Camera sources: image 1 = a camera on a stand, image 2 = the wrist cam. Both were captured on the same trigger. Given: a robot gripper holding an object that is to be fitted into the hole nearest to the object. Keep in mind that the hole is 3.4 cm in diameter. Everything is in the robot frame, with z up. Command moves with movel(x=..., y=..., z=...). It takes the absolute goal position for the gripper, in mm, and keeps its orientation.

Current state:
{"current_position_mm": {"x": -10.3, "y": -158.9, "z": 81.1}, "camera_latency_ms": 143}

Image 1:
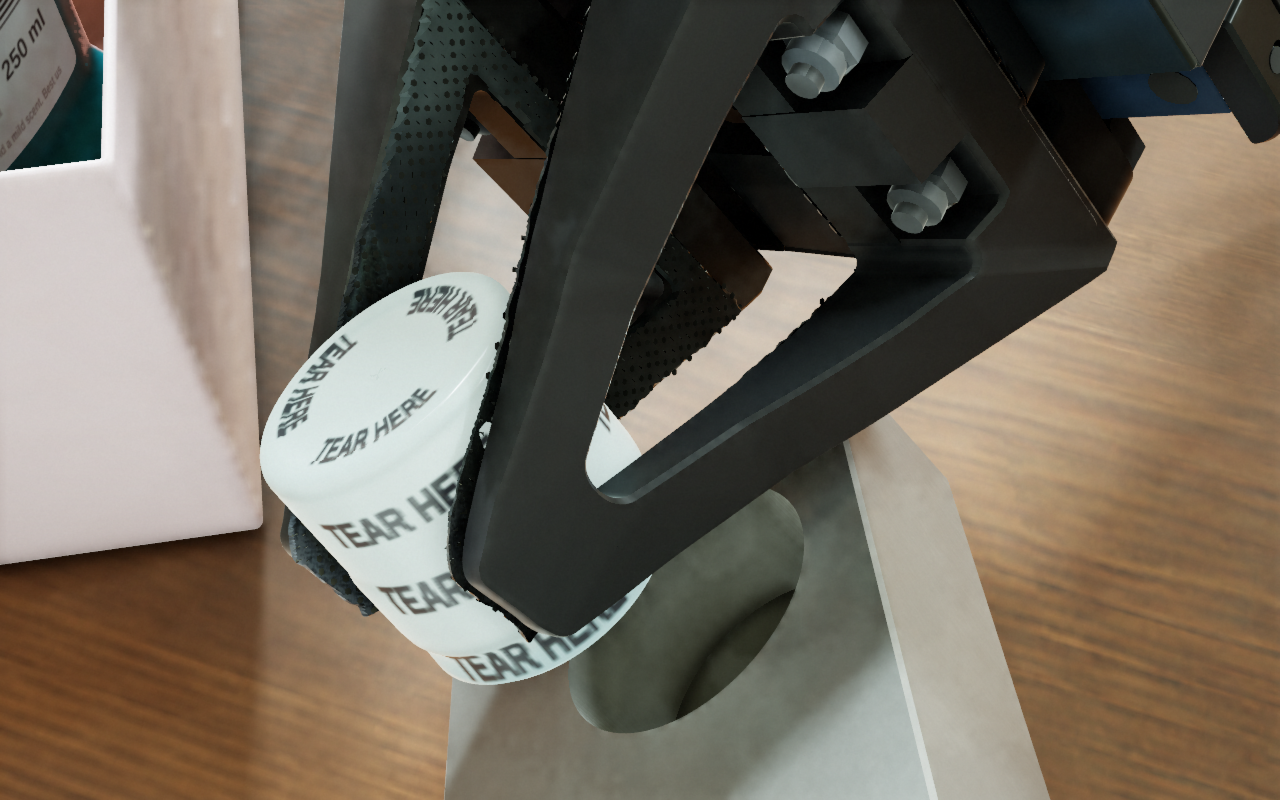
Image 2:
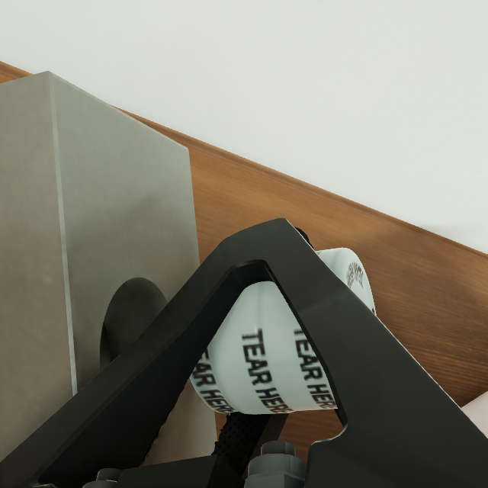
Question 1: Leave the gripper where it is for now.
movel(x=-10.3, y=-158.9, z=81.1)
